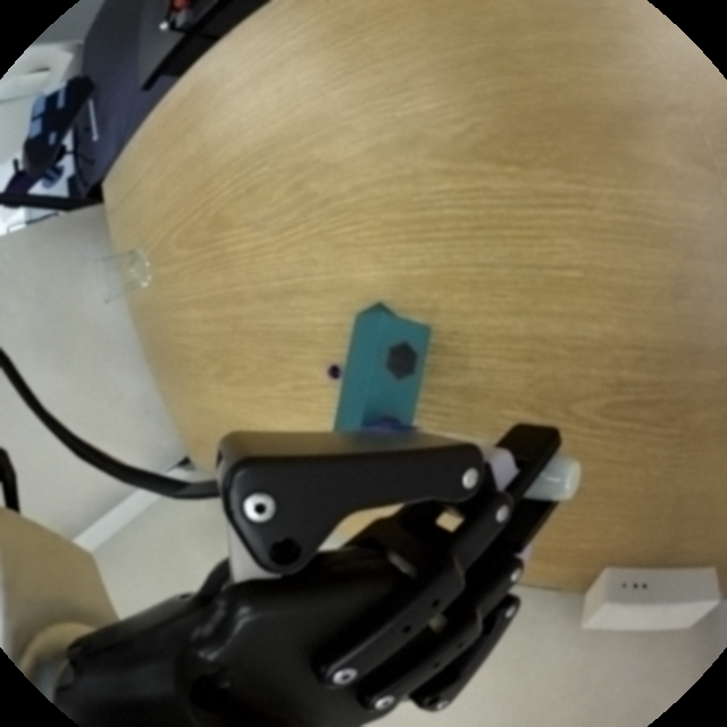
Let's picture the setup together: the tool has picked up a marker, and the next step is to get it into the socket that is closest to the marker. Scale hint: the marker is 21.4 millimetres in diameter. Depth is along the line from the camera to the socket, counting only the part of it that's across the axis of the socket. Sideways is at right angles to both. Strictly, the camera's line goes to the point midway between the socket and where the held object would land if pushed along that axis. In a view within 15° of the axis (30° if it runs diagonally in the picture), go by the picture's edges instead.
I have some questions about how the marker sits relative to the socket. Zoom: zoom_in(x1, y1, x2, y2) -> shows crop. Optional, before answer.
zoom_in(310, 370, 450, 510)
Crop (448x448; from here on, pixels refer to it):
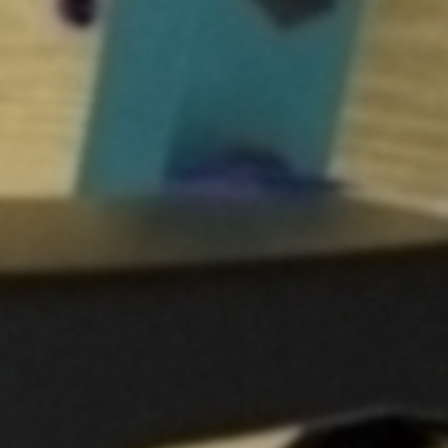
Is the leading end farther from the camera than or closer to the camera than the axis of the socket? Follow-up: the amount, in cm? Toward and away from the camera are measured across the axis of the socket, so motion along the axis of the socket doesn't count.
closer, 1.34 cm
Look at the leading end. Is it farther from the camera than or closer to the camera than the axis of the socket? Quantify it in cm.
closer, 1.34 cm
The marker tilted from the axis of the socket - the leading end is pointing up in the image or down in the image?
down
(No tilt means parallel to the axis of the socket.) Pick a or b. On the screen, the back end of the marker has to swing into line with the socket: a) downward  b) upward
a
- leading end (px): (188, 206)
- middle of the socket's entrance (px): (247, 206)
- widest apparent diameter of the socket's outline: 123 px
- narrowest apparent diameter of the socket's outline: 100 px
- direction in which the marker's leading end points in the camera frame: [-0.54, 0.04, 0.84]
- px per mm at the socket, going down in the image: 4.9
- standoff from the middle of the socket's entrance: 0.17 cm
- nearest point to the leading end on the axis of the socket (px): (251, 209)
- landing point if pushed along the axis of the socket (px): (184, 203)
